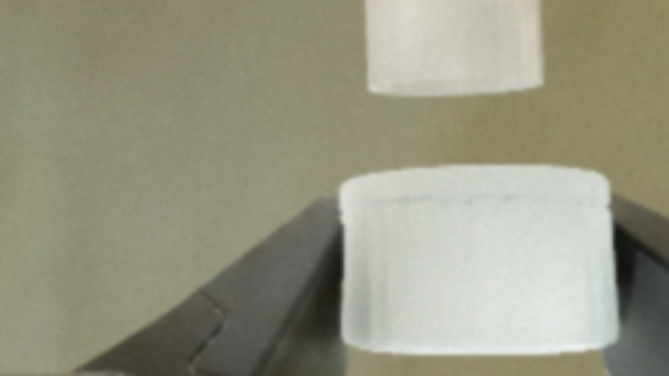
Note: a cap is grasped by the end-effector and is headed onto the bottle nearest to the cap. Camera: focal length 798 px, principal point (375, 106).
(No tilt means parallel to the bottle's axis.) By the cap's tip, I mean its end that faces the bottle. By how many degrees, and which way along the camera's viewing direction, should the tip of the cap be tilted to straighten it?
8° toward the camera
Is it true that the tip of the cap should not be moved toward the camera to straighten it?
No
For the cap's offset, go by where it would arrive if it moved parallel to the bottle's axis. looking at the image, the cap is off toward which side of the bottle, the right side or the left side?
the right side
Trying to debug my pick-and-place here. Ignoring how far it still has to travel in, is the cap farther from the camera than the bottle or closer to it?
Closer
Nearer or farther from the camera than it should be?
nearer
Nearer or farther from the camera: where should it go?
farther
